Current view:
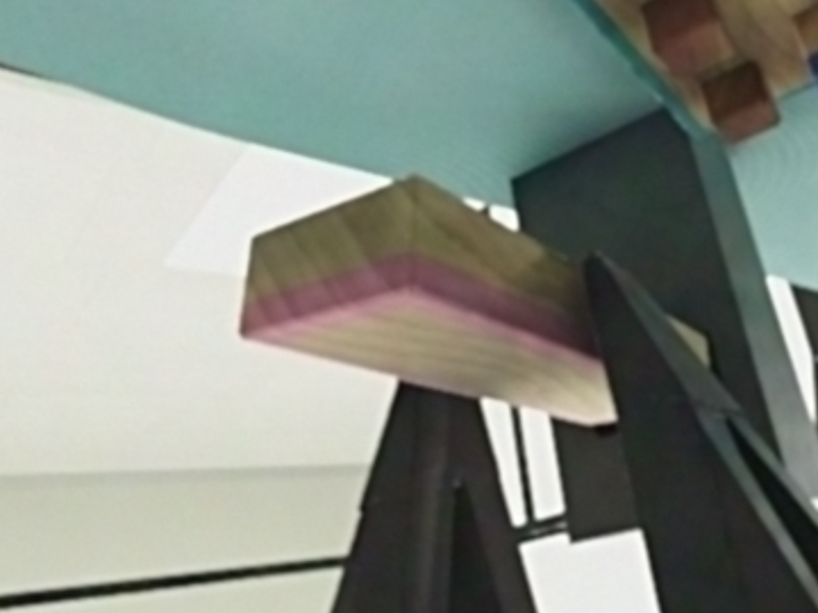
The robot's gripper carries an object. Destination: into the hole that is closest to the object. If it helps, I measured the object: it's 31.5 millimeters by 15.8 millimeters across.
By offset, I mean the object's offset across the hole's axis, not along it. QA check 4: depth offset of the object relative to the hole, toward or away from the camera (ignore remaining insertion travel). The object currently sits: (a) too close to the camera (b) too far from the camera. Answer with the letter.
a

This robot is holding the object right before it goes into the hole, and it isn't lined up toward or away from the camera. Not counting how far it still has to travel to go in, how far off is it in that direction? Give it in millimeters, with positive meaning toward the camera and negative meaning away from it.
+2.2 mm

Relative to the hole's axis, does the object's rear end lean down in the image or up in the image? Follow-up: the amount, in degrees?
1 deg up

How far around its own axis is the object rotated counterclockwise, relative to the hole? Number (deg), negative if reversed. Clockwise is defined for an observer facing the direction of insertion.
-7

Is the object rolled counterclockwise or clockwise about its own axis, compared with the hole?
clockwise

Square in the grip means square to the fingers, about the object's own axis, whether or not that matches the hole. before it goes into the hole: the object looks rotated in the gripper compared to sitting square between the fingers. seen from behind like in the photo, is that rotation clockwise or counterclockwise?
clockwise

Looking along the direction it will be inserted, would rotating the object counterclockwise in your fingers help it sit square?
Yes

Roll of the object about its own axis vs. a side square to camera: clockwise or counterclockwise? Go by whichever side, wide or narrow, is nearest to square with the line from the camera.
counterclockwise

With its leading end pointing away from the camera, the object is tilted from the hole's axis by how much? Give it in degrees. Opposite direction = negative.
-1

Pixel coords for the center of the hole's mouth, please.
(651, 383)

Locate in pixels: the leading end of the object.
(645, 380)

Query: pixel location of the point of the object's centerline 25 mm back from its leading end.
(591, 360)

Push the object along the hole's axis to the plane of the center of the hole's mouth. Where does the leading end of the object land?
(659, 385)

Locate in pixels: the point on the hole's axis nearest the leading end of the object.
(636, 379)
